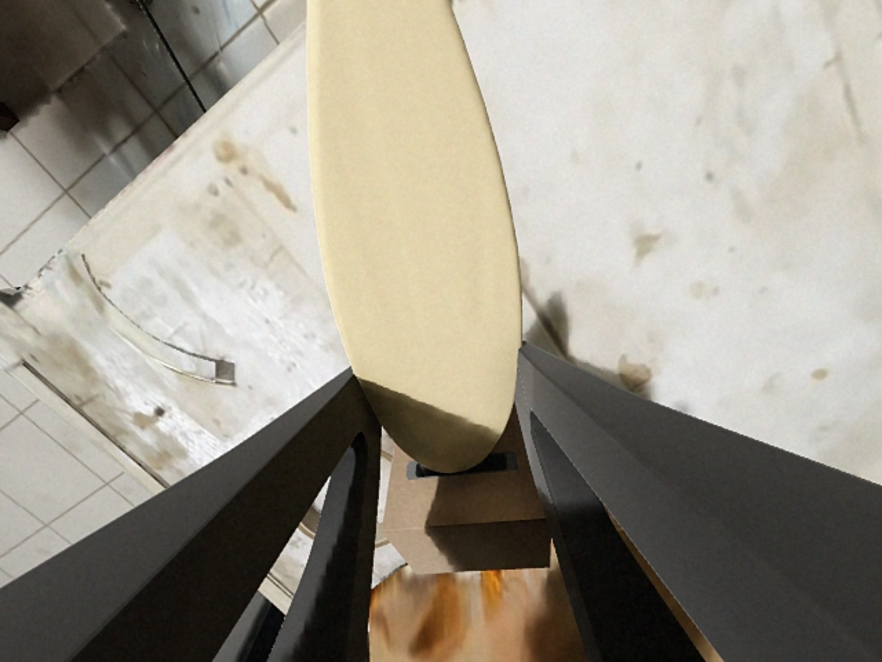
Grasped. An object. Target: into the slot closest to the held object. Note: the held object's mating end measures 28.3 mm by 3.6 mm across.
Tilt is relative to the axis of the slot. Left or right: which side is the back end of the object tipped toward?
Right
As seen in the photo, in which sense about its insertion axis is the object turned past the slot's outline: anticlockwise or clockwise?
anticlockwise
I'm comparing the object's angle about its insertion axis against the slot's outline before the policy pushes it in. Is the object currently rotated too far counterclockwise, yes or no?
Yes.
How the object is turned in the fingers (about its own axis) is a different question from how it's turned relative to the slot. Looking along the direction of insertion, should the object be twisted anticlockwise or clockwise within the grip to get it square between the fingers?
clockwise
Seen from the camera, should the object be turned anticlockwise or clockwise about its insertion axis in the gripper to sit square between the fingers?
Clockwise
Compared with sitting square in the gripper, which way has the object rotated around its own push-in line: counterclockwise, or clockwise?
It has rotated counterclockwise, by 5 degrees.
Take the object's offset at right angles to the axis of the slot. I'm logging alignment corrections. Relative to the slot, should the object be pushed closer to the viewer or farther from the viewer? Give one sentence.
It should be pushed farther from the viewer.
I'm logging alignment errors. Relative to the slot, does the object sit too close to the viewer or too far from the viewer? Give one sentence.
It sits too close to the viewer.
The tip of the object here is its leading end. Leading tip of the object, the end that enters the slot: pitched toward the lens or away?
Away
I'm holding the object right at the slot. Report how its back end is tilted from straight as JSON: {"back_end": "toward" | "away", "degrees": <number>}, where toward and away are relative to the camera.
{"back_end": "toward", "degrees": 7}
